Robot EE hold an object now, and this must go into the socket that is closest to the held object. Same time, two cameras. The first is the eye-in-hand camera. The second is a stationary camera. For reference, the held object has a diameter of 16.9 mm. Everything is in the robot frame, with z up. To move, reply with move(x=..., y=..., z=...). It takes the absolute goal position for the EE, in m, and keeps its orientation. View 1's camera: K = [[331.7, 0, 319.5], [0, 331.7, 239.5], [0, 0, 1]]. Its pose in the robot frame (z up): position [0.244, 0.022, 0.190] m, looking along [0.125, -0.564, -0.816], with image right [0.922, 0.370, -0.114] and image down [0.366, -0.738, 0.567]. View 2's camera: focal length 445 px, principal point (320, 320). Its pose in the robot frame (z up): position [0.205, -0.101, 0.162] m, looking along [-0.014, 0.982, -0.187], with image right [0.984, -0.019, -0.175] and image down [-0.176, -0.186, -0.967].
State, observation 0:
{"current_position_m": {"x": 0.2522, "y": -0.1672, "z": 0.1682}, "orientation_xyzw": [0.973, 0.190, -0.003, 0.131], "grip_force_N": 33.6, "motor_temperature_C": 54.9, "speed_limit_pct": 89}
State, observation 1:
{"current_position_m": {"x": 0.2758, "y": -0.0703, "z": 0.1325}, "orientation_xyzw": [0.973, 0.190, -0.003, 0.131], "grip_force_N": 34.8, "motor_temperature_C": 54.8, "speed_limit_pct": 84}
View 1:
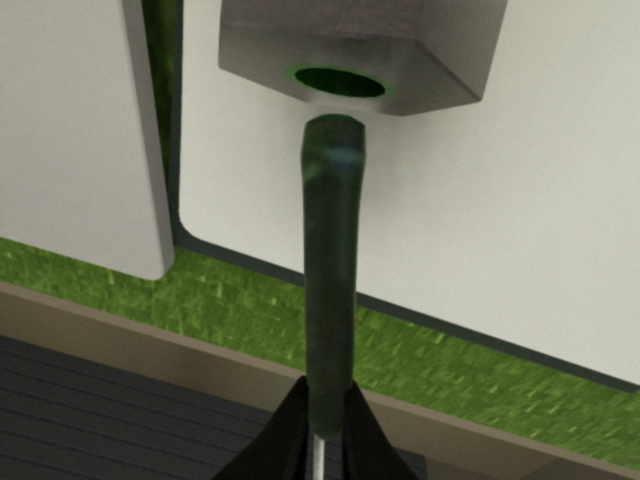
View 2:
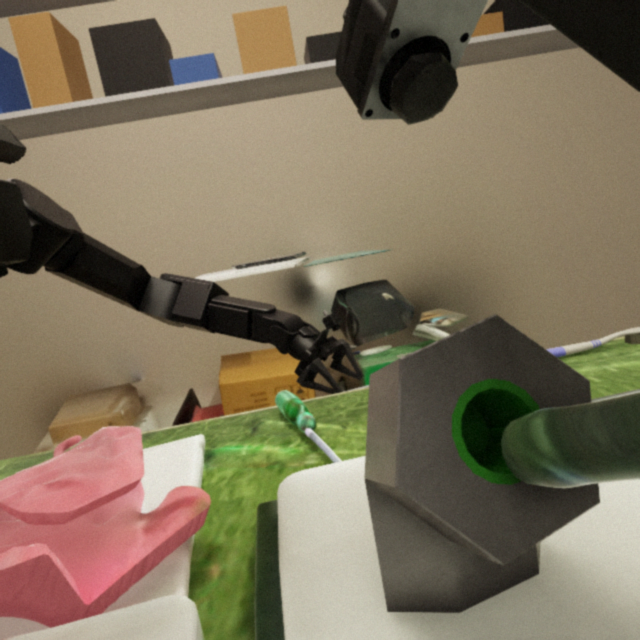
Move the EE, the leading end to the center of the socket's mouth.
move(x=0.2739, y=-0.0622, z=0.1347)
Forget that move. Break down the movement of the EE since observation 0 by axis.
{"x": 0.0236, "y": 0.0969, "z": -0.0357}
